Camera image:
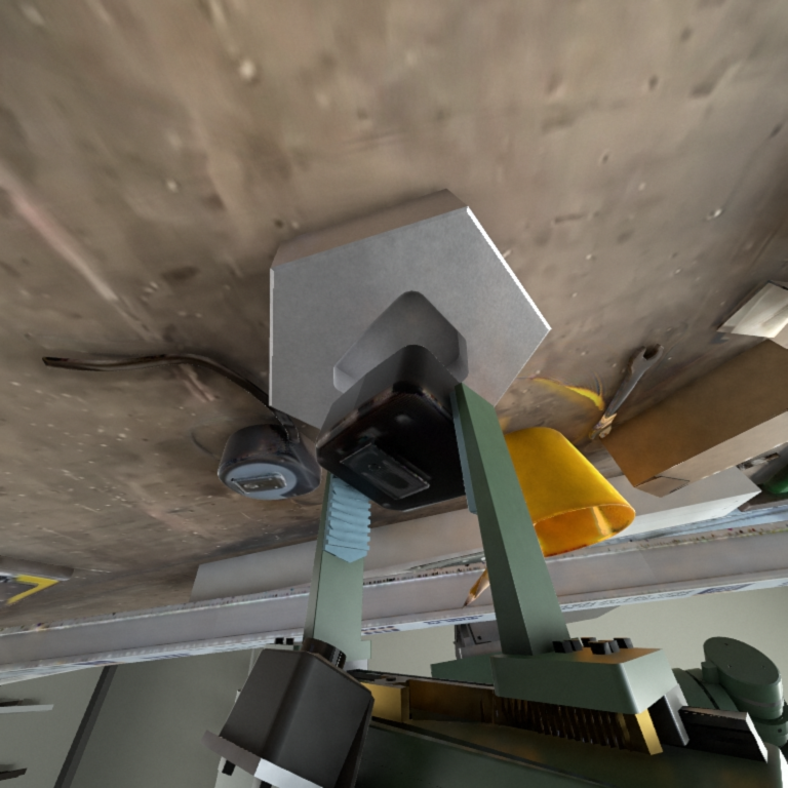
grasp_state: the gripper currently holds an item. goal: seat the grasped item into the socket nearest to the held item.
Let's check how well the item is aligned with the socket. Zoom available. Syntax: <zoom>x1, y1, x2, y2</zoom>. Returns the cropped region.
<zoom>270, 200, 550, 480</zoom>
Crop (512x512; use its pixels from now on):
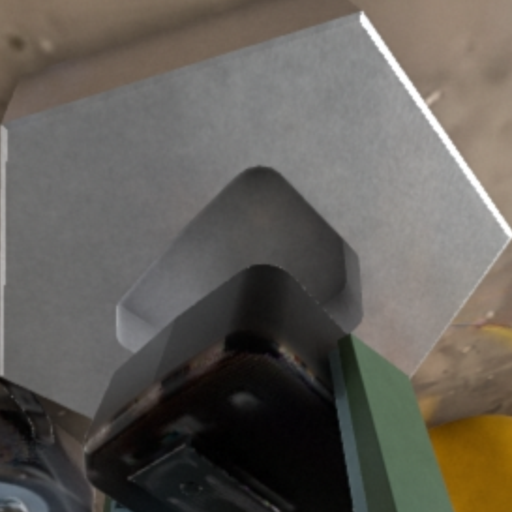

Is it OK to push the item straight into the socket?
No. Tilt the item's tail end 16° right and 5° farther from the camera, pivoting on its leading end. Shift the item 4.4 mm right and 4.0 mm closer to the camera. Then guide it straight in.

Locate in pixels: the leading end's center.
(251,402)

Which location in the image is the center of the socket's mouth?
(246,309)

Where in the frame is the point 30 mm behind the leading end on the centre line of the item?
(236,492)

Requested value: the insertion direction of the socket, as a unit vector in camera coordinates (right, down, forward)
[-0.12, -0.69, 0.71]

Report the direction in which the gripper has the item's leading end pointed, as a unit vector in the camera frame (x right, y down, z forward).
[0.16, -0.67, 0.73]

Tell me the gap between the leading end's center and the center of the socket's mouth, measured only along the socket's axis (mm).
34.9 mm

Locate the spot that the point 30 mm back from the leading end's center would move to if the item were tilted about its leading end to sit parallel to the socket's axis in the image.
(271,495)

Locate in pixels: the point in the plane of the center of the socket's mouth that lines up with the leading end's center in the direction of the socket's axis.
(235,321)
